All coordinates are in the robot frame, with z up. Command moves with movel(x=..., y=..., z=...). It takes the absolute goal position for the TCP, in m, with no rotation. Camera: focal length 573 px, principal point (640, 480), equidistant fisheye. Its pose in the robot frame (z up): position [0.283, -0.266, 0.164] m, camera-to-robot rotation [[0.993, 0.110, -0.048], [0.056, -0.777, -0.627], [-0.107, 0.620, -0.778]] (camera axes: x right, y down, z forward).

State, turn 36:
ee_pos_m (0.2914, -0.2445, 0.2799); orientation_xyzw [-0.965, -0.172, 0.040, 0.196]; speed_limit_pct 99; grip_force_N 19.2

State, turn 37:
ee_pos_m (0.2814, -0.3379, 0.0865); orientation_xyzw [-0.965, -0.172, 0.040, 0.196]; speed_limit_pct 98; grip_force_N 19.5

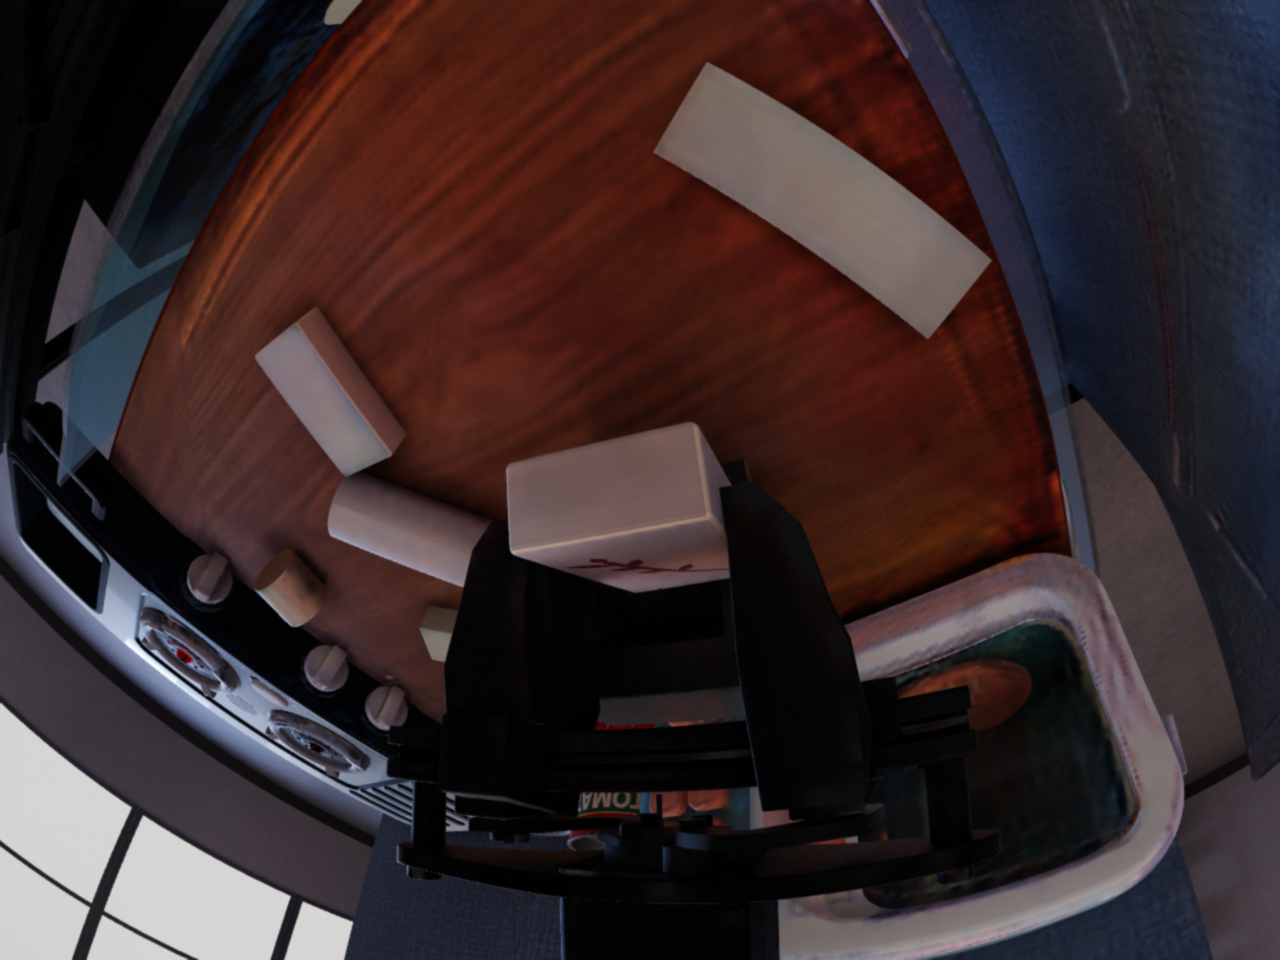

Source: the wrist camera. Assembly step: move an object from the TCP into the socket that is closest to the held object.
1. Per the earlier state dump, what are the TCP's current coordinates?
(0.2814, -0.3379, 0.0865)
